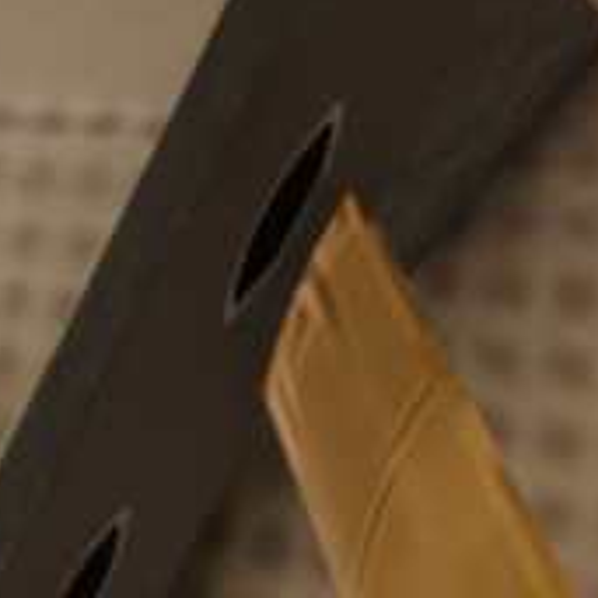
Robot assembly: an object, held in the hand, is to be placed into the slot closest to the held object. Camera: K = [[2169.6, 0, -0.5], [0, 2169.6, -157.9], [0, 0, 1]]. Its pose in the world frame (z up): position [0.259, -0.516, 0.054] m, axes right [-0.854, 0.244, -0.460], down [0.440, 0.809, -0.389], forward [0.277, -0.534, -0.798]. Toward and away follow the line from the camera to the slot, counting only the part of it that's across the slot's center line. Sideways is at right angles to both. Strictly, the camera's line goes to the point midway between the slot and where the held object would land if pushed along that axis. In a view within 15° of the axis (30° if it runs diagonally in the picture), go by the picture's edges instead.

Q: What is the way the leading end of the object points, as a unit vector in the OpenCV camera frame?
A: [-0.09, -0.31, 0.95]
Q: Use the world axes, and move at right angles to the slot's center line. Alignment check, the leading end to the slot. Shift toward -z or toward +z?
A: -z
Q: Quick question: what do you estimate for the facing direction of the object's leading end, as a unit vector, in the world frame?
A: [0.20, -0.78, -0.59]
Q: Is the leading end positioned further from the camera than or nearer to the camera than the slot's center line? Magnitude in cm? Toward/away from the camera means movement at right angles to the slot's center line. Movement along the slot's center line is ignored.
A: 0.63 cm nearer
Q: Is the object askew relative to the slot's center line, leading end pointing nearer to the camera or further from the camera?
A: further
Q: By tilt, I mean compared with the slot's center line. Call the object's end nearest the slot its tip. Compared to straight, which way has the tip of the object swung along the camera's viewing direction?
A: Away from the camera
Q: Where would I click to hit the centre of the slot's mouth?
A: (281, 214)
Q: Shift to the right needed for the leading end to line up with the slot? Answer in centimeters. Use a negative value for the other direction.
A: +0.14
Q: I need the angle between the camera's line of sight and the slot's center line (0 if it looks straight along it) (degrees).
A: 43.7
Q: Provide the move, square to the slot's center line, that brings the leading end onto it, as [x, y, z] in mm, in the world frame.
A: [-0.5, 2.5, -5.9]
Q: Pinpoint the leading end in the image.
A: (308, 290)
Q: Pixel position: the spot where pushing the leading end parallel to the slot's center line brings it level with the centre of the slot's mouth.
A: (257, 189)
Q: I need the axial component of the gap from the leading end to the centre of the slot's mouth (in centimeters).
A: 2.15
